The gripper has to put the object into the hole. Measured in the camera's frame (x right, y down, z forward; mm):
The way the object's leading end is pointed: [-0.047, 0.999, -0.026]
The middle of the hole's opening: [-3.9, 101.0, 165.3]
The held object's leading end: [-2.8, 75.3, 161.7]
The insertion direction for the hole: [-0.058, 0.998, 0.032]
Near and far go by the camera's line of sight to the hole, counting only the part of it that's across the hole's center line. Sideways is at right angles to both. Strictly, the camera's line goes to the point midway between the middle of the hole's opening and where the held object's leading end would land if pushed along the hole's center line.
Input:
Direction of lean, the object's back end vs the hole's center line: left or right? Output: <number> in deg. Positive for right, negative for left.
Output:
-1
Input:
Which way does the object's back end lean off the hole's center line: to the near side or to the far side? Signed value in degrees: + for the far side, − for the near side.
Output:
+3
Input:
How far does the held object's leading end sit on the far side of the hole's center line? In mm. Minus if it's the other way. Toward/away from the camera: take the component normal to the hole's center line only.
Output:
-3
